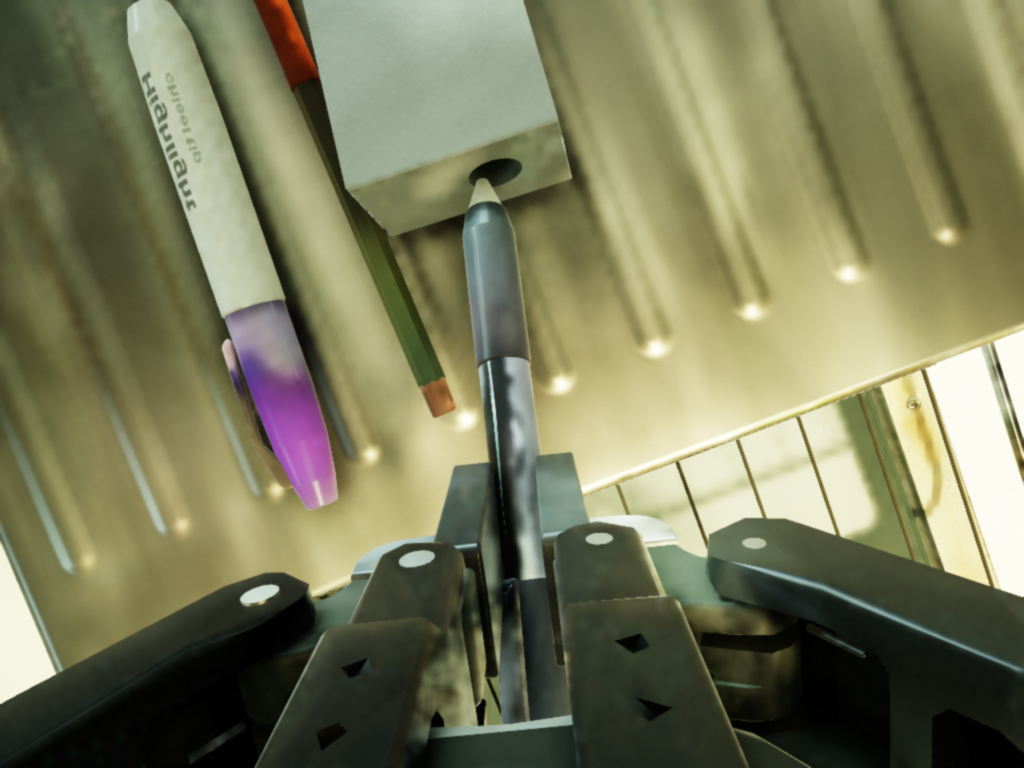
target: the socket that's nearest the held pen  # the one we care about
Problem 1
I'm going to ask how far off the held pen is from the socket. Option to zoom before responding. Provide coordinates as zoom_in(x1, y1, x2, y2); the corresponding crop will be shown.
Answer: zoom_in(360, 110, 620, 370)
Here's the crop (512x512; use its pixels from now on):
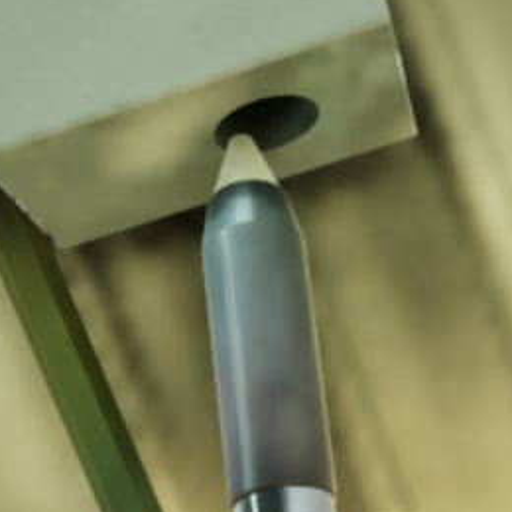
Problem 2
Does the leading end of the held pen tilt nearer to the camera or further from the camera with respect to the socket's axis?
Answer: Further
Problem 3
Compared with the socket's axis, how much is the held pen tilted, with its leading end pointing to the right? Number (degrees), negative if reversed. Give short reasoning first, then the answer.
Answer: Leading end at (240, 139)
30 mm back along its center line: (269, 382)
If it were straight, that would be at (307, 389)
The difference has a component of 34.5 px to the left
At about 9.45 px/mm, that's 34.5 / 9.45 = 3.7 mm
Its tail end leans asin(3.7 / 30) = 7° that way, so its leading end points to the right
=> 7
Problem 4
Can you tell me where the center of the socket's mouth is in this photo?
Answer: (266, 124)
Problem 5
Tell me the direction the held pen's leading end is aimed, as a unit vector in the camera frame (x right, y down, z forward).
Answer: [-0.11, -0.93, 0.34]
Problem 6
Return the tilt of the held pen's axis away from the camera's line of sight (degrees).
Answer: 55 degrees
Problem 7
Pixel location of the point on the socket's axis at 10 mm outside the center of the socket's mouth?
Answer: (288, 206)
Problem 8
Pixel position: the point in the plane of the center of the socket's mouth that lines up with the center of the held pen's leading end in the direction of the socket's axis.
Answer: (239, 134)
